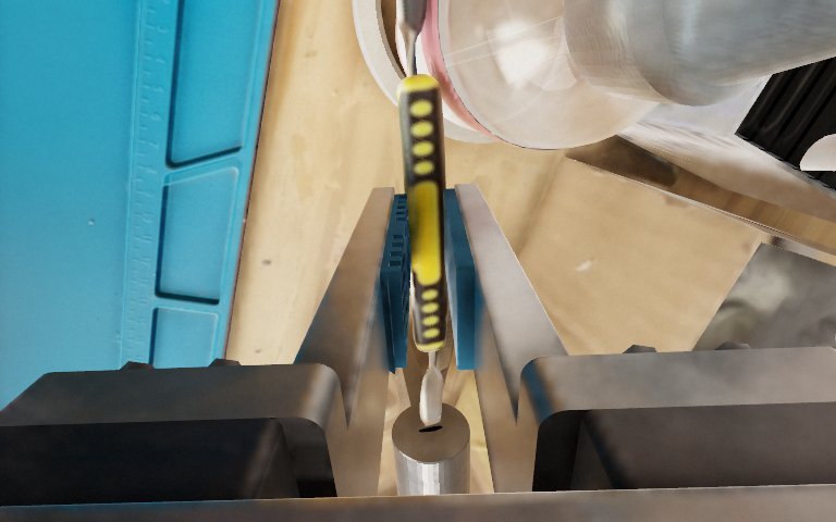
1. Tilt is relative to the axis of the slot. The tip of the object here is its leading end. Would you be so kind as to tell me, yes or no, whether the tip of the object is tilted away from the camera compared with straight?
Yes
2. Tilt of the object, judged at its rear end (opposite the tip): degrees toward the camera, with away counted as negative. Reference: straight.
3°
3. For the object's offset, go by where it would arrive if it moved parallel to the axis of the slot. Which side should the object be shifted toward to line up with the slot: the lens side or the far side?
the far side
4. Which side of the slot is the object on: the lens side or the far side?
the lens side
